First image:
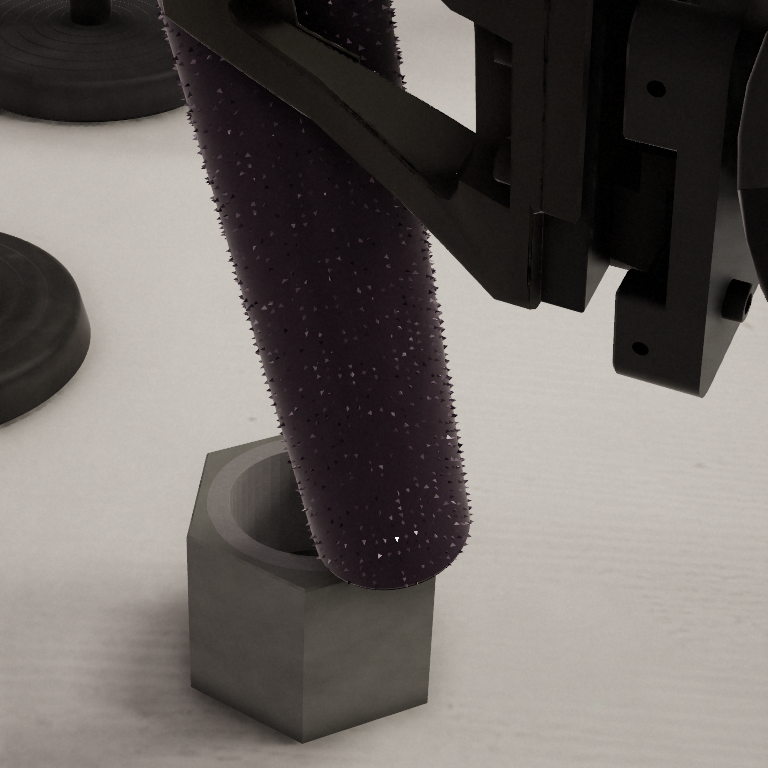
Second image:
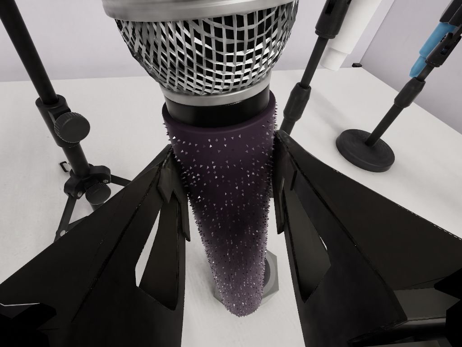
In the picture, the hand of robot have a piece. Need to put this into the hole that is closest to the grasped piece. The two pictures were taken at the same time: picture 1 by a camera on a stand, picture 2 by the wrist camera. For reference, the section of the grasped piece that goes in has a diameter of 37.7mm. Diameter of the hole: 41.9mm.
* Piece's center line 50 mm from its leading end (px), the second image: [238, 268]

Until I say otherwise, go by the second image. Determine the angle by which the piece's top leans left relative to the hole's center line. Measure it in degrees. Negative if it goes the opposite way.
13.7

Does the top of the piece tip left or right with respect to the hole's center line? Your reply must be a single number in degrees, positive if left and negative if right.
13.7
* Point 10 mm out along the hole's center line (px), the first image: [318, 466]
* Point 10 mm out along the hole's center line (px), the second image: [251, 264]
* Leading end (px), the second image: [241, 294]
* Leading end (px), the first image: [393, 532]
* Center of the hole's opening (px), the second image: [249, 268]
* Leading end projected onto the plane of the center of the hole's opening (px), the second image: [239, 296]
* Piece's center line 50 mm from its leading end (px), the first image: [356, 369]
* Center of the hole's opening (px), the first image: [318, 500]

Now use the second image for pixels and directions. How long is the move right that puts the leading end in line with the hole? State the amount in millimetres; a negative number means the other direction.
10

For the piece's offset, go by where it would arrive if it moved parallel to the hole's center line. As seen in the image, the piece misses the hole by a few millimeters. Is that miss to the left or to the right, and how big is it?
To the left, 10 mm

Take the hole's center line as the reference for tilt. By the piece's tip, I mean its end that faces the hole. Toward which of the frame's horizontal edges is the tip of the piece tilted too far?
Toward the bottom edge

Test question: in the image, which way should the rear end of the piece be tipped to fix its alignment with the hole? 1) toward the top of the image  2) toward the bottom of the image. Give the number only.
2
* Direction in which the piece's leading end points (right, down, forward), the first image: [0.15, 0.72, 0.68]
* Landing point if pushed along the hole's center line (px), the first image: [391, 560]

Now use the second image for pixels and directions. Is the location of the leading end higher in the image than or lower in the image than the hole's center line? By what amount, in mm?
Lower, 26 mm

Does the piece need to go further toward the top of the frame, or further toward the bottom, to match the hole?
Further toward the top

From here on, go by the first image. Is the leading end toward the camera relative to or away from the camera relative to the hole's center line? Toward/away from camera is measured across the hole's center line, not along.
Toward

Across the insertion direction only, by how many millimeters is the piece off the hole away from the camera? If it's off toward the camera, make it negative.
-21 mm
